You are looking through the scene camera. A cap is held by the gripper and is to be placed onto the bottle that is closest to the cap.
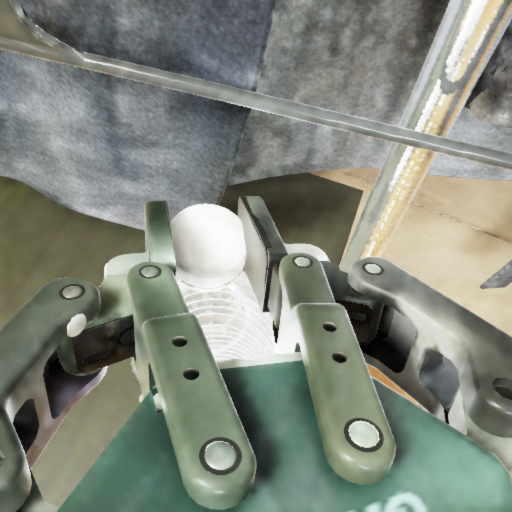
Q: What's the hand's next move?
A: Swing the cap's top 7° left and 4° farther from the camera, pivoting on its lower end. Move the cap 15.4 mm closer to the camera. Then push it straight on.
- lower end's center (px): (205, 254)
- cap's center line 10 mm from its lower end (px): (207, 241)
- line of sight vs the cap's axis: 26°
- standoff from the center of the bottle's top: 5.1 mm
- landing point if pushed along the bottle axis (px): (205, 261)
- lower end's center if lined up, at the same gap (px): (207, 294)
